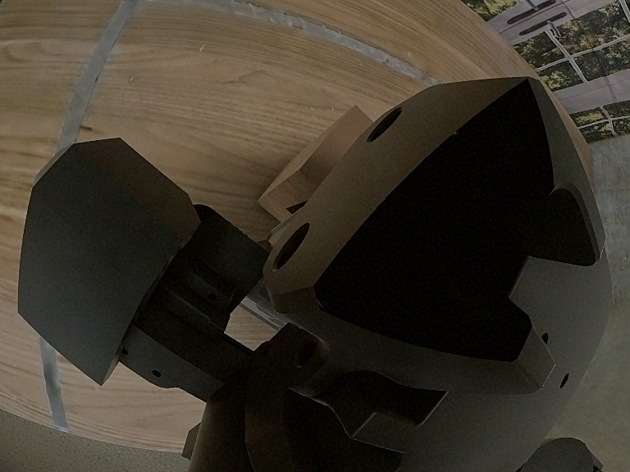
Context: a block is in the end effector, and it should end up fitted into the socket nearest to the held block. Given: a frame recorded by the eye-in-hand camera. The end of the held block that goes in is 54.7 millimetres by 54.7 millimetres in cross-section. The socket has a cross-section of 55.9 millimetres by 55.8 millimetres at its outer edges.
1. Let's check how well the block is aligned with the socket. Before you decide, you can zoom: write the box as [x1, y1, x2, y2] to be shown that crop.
[190, 160, 390, 360]
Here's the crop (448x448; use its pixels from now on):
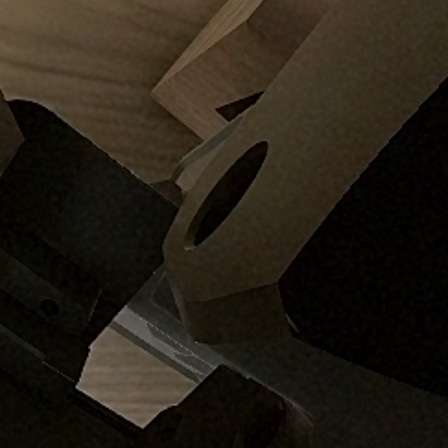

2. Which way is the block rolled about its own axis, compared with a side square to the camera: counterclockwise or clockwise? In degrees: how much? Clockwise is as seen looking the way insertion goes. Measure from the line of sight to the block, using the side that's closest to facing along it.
clockwise, 18°

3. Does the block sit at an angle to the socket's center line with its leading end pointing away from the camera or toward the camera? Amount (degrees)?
away, 13°

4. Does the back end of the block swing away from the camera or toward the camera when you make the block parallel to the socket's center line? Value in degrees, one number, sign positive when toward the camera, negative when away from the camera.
-13

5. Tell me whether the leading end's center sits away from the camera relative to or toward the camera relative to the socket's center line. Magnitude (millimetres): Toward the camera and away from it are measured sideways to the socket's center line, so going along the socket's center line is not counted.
toward, 0.5 mm

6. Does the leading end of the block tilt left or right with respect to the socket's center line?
left

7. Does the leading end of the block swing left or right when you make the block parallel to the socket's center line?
right

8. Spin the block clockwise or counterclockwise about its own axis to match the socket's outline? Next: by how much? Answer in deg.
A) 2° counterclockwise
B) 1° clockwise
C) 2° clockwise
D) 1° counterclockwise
C
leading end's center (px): (294, 192)
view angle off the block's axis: 65°
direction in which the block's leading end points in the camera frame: [0.47, -0.77, 0.44]
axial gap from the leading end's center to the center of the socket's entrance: 10.0 mm
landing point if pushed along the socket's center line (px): (315, 163)
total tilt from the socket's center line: 14°
